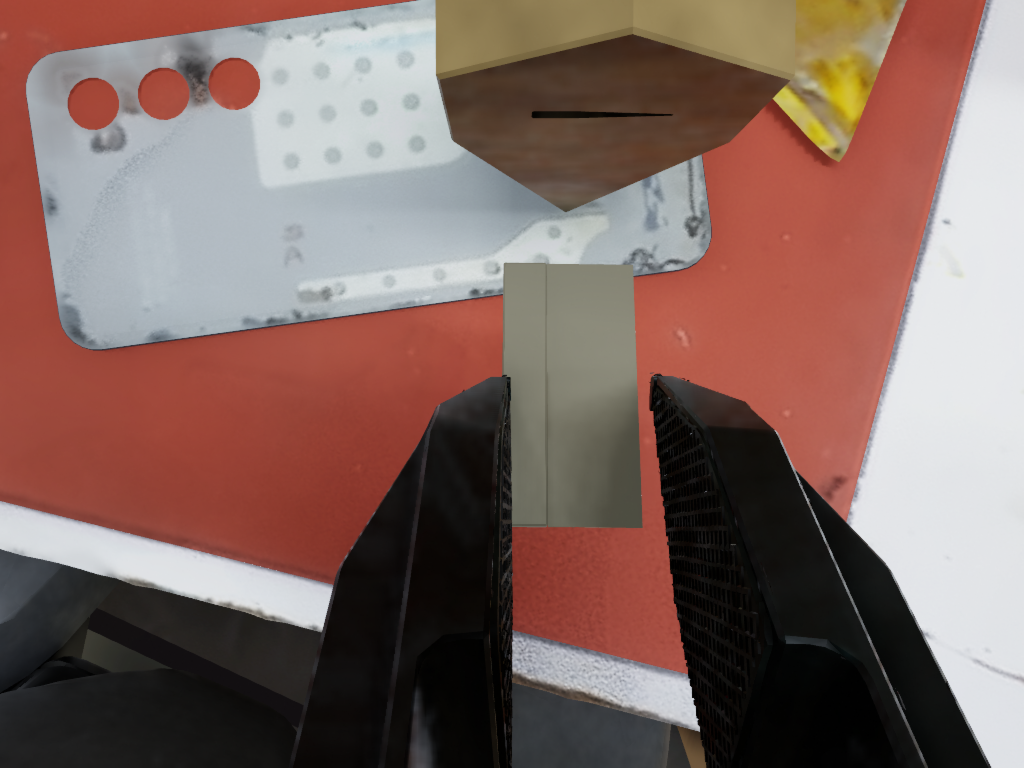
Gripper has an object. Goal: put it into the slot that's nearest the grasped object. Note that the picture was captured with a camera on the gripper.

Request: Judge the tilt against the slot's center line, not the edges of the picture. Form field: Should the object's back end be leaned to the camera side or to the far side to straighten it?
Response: The back end should be leaned 16° to the far side.
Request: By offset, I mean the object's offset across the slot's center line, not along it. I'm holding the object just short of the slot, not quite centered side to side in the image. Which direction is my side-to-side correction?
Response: Rightward.
